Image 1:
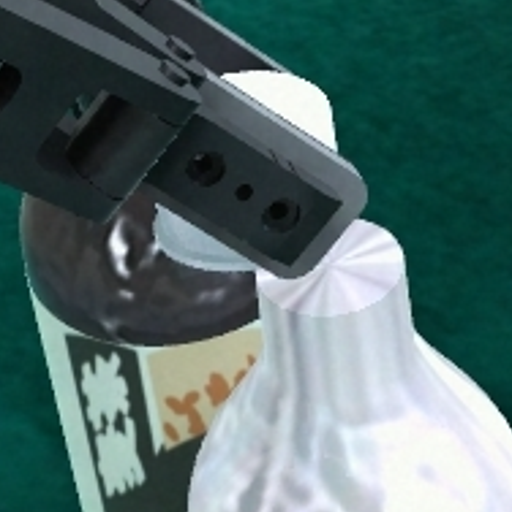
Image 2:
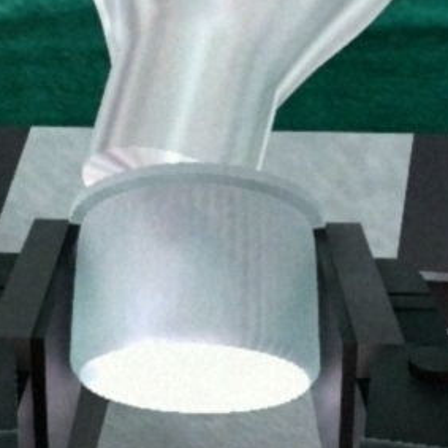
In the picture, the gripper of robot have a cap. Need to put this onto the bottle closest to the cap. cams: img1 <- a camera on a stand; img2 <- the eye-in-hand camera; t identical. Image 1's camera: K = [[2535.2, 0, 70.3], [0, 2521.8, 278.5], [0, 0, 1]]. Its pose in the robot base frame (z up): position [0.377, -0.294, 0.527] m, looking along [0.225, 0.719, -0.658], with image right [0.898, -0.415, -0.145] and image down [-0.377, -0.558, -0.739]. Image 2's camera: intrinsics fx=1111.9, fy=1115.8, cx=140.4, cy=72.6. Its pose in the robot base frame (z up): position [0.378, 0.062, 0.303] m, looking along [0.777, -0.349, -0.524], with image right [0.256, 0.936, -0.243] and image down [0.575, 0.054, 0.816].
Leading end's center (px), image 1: [252, 221]
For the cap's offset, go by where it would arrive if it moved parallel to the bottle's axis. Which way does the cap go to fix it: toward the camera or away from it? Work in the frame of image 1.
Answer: Toward the camera, 4.4 mm.
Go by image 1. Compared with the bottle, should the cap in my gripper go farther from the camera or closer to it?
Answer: It should go closer to the camera.
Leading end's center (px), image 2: [196, 220]
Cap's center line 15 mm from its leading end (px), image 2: [194, 327]
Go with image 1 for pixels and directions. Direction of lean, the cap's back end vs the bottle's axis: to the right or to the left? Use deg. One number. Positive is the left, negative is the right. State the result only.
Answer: +1
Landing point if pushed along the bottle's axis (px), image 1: [257, 256]
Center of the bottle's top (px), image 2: [165, 194]
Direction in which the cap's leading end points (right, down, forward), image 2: [0.04, -0.85, 0.53]
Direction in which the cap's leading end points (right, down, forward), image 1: [0.16, 0.86, 0.49]
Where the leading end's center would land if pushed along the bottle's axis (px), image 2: [209, 167]
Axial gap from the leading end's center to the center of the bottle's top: 8.4 mm
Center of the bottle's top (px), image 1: [329, 264]
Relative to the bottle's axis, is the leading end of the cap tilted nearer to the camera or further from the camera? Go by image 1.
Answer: Nearer
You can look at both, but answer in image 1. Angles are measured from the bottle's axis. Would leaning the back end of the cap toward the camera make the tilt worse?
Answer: No
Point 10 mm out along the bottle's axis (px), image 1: [324, 222]
